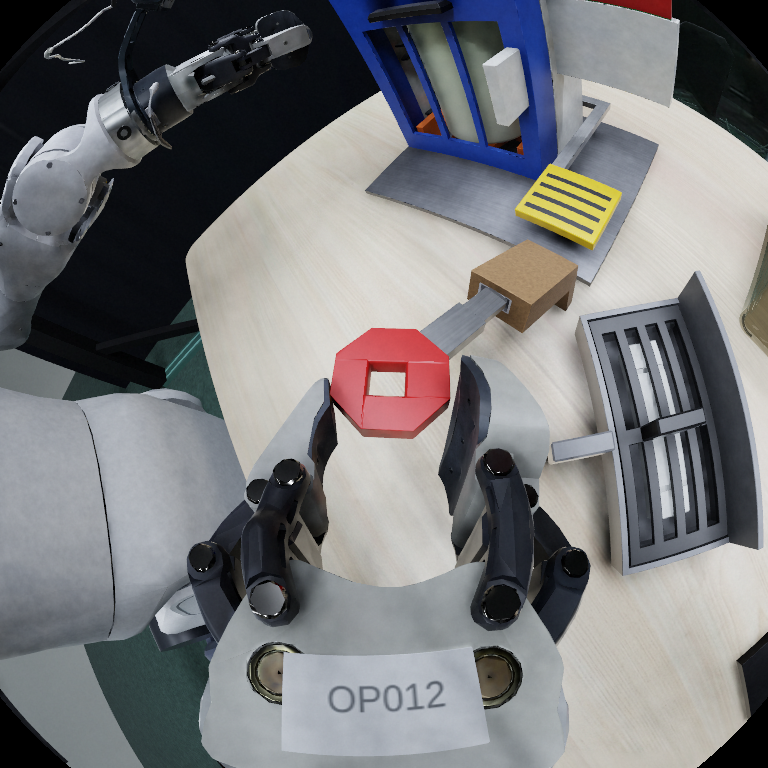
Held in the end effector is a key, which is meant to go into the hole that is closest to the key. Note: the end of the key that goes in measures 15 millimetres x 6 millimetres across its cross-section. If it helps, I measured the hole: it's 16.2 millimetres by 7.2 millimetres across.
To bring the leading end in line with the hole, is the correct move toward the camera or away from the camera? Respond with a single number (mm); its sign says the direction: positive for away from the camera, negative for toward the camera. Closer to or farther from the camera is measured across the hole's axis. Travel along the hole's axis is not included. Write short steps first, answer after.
Leading end at (499, 294), hole at (494, 297)
Gap along the axis ≈ 2.0 mm
Pushed straight in, it lands at (501, 293)
Its miss has a component of 8.8 px toward the camera
Scale that way ≈ 1.57 px/mm
Offset = 8.8 / 1.57 = 5.6 mm
Answer: +5.6
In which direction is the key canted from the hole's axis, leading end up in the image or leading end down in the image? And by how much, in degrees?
Up, 3 degrees
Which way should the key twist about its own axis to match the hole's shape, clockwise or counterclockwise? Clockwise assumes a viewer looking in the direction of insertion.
Counterclockwise
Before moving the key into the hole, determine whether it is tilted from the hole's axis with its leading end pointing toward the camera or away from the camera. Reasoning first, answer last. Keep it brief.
If it were straight, the key would be seen about 42° from end-on
It's seen about 49° from end-on
Its rear end leans 49 - 42 = 7° away from the camera, so its leading end points toward the camera
Answer: Toward
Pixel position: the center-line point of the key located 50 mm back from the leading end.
(419, 357)
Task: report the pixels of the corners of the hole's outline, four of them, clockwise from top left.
(481, 283), (509, 300), (506, 312), (479, 296)
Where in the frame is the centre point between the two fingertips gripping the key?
(390, 386)
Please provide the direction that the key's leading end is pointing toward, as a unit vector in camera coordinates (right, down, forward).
[0.75, -0.59, 0.29]
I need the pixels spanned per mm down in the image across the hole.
2.2
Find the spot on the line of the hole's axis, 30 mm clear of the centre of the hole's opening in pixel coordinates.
(453, 326)
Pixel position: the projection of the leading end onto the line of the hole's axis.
(491, 299)
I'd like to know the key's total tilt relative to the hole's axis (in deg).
7 degrees
